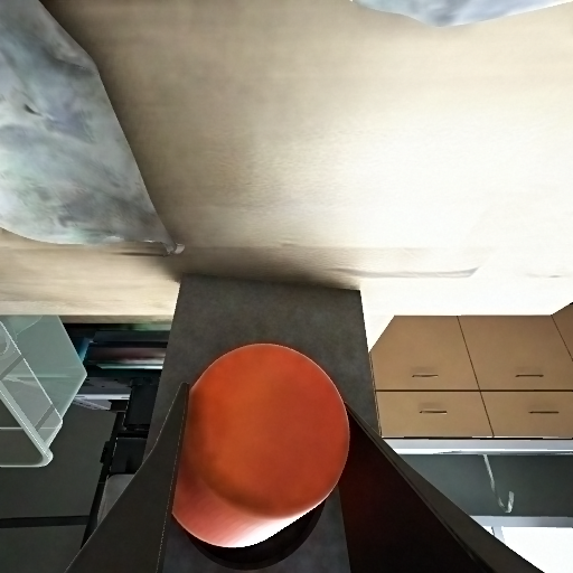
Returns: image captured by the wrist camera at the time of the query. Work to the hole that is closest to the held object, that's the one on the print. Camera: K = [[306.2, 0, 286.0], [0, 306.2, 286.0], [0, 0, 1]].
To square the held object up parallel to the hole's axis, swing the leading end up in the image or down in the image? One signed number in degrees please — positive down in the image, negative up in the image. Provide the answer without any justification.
-13
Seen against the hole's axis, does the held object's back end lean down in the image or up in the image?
Up
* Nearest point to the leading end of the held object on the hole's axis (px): (257, 467)
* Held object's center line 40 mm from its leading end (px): (263, 416)
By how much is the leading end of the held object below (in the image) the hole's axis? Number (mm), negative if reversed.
-8
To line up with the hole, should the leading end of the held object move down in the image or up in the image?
Down
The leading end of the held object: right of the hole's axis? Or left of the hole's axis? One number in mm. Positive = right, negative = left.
-9
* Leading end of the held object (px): (240, 447)
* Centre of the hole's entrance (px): (255, 467)
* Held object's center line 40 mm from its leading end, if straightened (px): (246, 441)
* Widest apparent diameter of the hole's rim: 183 px
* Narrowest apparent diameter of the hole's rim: 153 px
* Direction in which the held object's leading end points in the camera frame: [-0.33, 0.66, 0.67]
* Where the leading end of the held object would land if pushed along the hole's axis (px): (239, 448)
